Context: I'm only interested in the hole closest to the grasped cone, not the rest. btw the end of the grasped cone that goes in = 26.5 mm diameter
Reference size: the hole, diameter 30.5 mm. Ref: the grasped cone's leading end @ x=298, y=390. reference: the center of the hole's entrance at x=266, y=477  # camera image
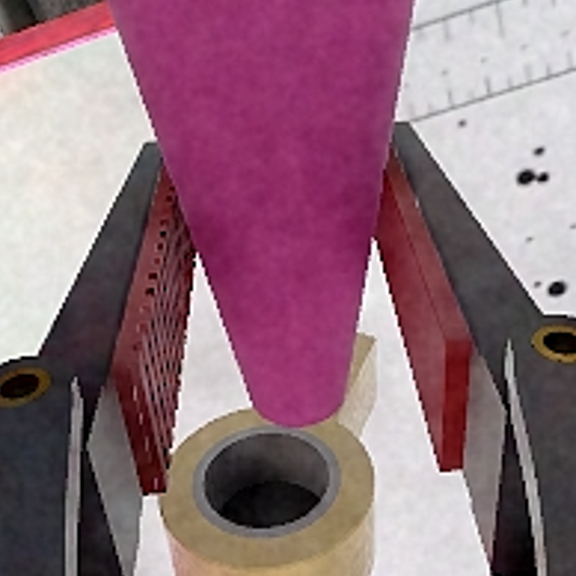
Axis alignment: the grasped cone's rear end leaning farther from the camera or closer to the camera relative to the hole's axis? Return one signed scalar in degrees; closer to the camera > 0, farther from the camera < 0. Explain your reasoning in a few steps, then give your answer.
Leading end at x=298, y=390
50 mm back along its center line: x=279, y=197
If it were straight, that would be at x=282, y=186
The difference has a component of 9.9 px closer to the camera
At about 2.45 px/mm, that's 9.9 / 2.45 = 4.0 mm
Its rear end leans asin(4.0 / 50) = 5° that way, so its leading end points farther from the camera
=> 5
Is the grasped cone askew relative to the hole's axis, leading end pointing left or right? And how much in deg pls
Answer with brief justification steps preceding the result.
Leading end at x=298, y=390
50 mm back along its center line: x=279, y=197
If it were straight, that would be at x=282, y=186
The difference has a component of 4.4 px left
At about 5.44 px/mm, that's 4.4 / 5.44 = 0.8 mm
Its rear end leans asin(0.8 / 50) = 1° that way, so its leading end points right
=> right, 1°
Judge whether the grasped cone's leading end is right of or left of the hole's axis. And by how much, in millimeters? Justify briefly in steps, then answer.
Leading end at x=298, y=390, hole at x=266, y=477
Gap along the axis ≈ 26.8 mm
Pushed straight in, it lands at x=304, y=475
Its miss has a component of 38.4 px right
Scale that way ≈ 4.14 px/mm
Offset = 38.4 / 4.14 = 9.3 mm
=> right, 9.3 mm
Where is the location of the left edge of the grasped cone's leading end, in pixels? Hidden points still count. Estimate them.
x=248, y=396
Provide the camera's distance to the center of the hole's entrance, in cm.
19.3 cm
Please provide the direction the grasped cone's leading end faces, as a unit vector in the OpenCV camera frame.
[0.07, 0.77, 0.63]
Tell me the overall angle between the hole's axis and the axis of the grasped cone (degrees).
5°
